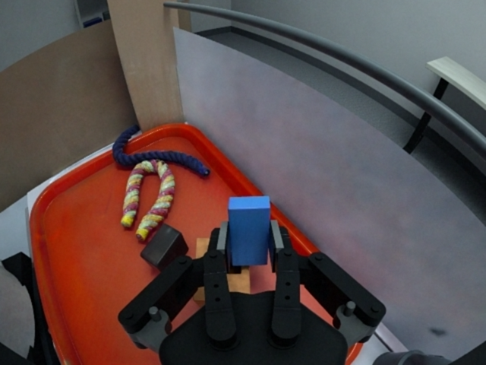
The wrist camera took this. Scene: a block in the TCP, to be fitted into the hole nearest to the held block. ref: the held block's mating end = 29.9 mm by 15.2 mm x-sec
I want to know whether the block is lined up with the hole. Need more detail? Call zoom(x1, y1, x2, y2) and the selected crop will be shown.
zoom(140, 140, 310, 310)
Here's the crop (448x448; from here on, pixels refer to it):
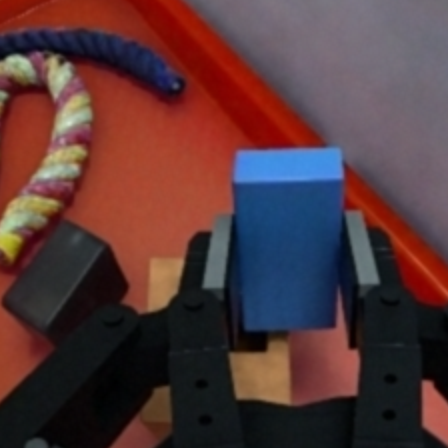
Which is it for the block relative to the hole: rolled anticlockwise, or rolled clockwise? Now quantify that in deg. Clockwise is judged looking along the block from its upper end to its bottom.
1.5° clockwise
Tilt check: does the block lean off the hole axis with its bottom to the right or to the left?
Right
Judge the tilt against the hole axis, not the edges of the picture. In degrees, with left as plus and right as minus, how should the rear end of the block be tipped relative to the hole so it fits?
-2.6°
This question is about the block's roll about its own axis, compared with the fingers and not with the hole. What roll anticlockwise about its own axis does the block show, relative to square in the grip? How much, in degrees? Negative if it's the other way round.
-0.4
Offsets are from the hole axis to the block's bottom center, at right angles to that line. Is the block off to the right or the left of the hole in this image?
The right
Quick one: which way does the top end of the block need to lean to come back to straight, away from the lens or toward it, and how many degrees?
Toward the lens, 22.0°
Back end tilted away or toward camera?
away
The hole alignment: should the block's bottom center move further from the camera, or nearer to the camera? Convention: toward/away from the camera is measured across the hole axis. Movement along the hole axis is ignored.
Nearer
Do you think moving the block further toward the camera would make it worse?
No
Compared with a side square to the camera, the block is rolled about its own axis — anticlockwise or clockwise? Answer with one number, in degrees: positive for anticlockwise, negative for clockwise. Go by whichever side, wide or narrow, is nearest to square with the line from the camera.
-0.3
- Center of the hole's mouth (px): (220, 328)
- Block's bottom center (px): (290, 314)
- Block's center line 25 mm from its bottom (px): (288, 259)
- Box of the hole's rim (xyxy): [172, 305, 268, 352]
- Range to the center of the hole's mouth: 21.2 cm
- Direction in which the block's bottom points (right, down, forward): [0.04, 0.87, 0.49]
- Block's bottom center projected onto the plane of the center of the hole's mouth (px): (289, 320)
